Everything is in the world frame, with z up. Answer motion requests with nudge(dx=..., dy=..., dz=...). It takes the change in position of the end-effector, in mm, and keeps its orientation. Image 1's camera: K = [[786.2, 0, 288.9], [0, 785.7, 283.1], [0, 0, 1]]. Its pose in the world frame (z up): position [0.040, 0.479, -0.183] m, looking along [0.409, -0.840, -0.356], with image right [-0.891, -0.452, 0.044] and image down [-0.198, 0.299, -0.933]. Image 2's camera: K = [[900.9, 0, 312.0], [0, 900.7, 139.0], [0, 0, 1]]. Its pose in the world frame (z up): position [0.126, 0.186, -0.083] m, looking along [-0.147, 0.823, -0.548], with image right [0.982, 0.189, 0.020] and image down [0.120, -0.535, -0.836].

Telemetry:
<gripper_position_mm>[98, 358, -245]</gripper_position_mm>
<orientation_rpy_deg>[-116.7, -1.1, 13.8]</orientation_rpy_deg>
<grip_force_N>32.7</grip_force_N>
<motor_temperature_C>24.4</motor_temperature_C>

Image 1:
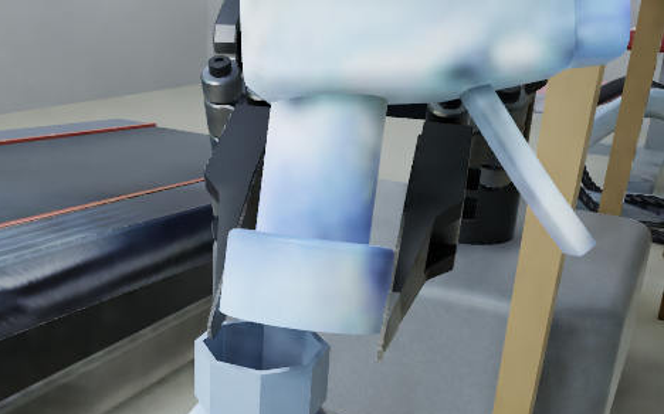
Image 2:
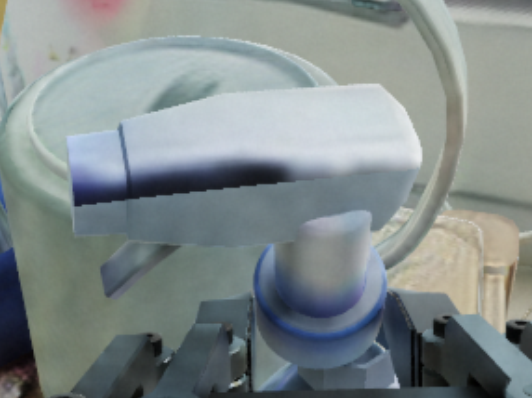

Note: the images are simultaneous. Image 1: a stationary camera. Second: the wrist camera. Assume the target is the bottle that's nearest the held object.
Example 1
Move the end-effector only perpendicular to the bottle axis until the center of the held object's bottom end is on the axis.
nudge(dx=8, dy=1, dz=0)

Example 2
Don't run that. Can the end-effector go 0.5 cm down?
nudge(dx=0, dy=0, dz=-5)
